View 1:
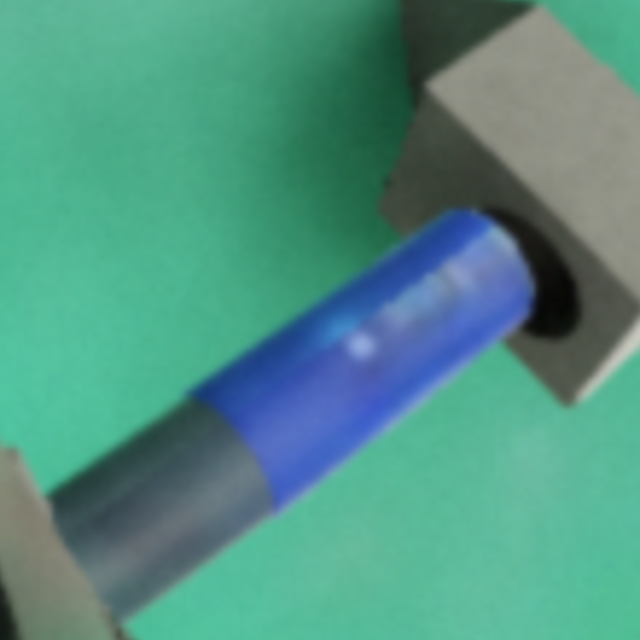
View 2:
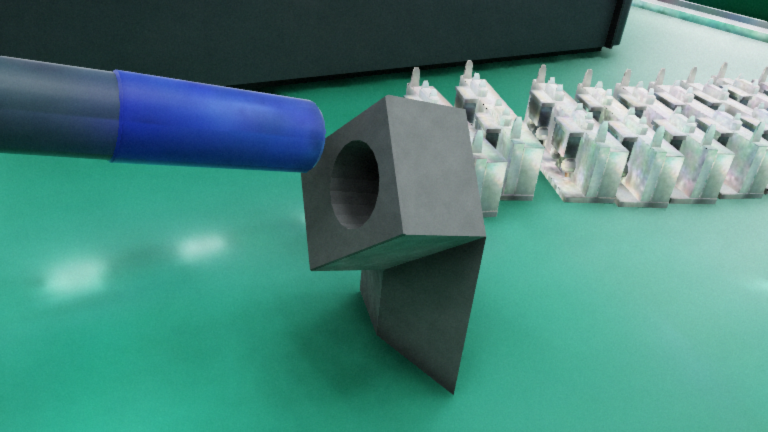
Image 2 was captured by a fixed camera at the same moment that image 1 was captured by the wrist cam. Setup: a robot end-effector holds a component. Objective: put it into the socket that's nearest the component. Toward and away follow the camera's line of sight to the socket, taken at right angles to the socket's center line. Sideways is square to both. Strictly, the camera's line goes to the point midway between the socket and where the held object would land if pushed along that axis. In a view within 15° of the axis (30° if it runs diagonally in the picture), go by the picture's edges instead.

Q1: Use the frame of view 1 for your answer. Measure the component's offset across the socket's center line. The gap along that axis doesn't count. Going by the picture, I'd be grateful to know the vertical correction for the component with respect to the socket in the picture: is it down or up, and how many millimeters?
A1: Down, 3.8 mm

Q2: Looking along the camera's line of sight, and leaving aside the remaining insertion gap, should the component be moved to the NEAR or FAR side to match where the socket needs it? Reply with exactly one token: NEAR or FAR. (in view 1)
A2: FAR

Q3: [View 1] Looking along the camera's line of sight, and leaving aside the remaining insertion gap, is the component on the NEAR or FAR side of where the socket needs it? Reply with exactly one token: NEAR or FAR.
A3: NEAR
